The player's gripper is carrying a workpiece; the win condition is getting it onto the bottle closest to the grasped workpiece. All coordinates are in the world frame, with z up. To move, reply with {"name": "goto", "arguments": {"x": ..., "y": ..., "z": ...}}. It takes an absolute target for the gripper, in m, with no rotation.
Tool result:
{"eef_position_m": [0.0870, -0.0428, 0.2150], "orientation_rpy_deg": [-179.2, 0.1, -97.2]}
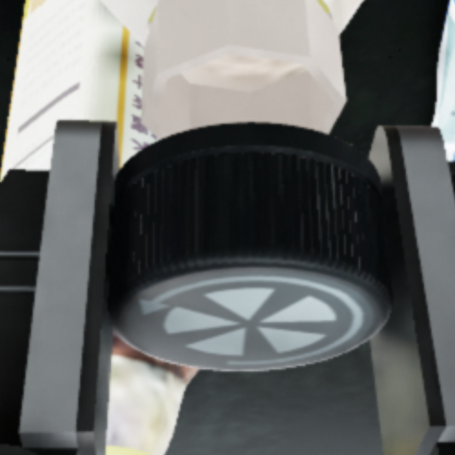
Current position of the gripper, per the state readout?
[0.0870, -0.0428, 0.2150]

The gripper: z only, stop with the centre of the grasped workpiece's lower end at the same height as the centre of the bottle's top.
{"name": "goto", "arguments": {"x": 0.0870, "y": -0.0428, "z": 0.2028}}
